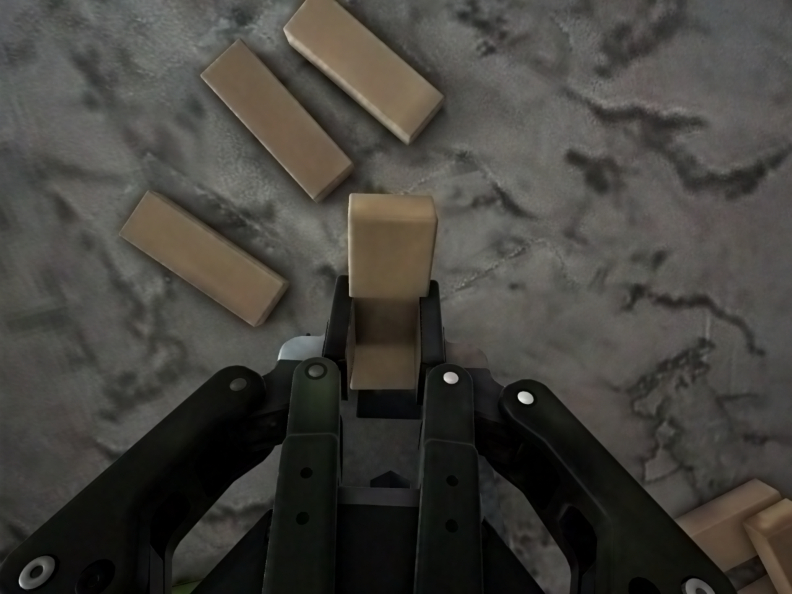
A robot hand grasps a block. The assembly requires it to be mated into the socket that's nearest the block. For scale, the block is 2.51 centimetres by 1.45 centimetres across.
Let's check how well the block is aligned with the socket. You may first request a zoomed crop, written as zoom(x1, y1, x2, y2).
zoom(200, 150, 580, 530)
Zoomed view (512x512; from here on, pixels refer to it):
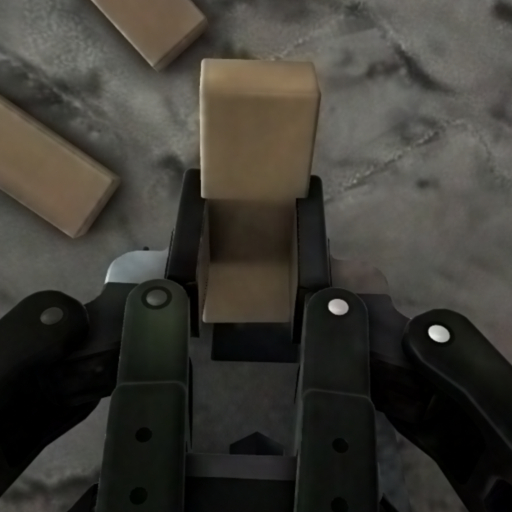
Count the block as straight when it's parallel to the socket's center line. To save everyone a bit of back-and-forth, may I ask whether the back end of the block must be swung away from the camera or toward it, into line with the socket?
Away
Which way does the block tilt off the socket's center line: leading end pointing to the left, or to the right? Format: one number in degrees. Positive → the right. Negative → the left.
0
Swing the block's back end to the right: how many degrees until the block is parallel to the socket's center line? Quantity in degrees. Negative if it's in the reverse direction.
0
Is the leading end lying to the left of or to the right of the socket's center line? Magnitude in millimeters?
Left, 3.8 mm
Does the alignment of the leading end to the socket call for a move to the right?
Yes
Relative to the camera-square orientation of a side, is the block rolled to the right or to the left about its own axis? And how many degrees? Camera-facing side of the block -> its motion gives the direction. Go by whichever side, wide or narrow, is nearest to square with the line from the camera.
Right, 4°
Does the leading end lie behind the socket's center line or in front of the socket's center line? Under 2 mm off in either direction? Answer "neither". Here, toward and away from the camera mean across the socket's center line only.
Behind
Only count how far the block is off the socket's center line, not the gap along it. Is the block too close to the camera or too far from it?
Too far
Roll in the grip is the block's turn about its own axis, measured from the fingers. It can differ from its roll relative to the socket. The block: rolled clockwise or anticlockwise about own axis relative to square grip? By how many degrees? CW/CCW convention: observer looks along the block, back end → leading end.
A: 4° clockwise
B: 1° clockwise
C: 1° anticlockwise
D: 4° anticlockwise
D
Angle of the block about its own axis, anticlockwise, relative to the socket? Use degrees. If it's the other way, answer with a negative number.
+3
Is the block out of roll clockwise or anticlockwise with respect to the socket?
Anticlockwise
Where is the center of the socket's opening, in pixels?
[257, 341]
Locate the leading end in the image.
[246, 303]
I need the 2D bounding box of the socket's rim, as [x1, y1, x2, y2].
[210, 320, 303, 363]
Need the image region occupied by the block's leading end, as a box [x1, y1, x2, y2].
[202, 285, 291, 324]
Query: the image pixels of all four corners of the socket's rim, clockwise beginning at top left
[213, 320], [300, 322], [303, 363], [210, 360]
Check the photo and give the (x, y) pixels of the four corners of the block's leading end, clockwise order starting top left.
[203, 285], [287, 285], [291, 323], [202, 324]
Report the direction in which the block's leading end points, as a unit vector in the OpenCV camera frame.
[-0.06, 0.76, 0.65]
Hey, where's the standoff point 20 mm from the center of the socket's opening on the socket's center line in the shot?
[260, 290]
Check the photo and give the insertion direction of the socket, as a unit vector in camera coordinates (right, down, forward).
[-0.05, 0.82, 0.56]
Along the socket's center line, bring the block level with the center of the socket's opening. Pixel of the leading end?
[245, 322]
